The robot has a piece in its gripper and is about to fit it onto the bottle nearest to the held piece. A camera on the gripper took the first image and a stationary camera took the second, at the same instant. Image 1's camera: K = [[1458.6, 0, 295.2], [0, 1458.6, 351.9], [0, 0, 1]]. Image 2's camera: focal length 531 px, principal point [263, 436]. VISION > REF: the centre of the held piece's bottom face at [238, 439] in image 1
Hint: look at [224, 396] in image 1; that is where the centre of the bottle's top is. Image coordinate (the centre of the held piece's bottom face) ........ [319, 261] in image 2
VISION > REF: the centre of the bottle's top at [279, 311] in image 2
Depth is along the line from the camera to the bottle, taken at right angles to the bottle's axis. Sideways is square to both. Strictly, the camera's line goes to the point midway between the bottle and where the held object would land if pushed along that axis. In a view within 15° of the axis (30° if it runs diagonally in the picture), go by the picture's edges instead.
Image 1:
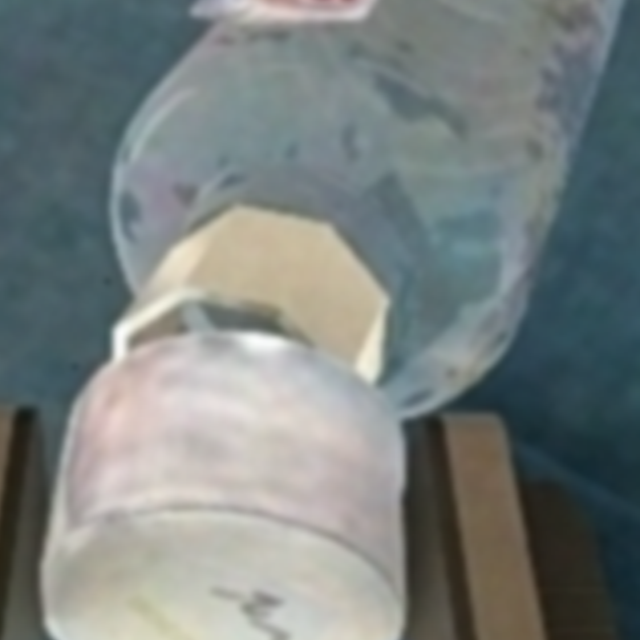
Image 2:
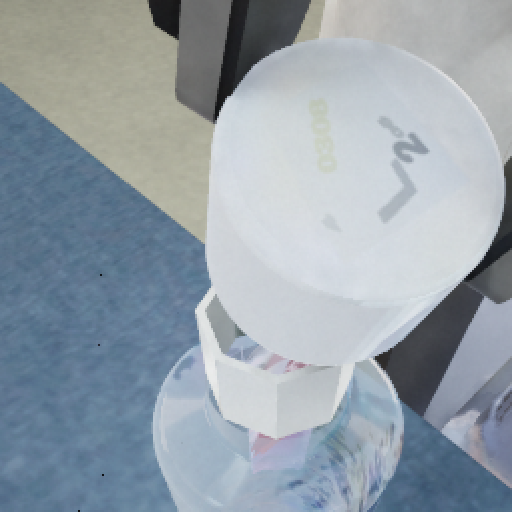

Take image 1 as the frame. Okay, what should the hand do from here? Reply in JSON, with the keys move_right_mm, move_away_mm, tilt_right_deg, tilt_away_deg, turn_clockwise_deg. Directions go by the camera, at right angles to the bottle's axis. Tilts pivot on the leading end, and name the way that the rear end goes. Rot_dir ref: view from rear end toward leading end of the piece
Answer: {"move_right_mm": -3.4, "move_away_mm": 4.4, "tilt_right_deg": -18, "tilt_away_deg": -6, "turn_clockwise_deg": 0}
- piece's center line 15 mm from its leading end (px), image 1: [225, 564]
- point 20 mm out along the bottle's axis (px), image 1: [155, 514]
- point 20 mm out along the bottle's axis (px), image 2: [283, 204]
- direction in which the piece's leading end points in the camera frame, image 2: [-0.14, 0.21, 0.97]
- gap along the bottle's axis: 9.8 mm
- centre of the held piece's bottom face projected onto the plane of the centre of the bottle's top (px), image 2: [313, 308]
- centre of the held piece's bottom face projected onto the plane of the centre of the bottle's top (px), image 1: [267, 384]
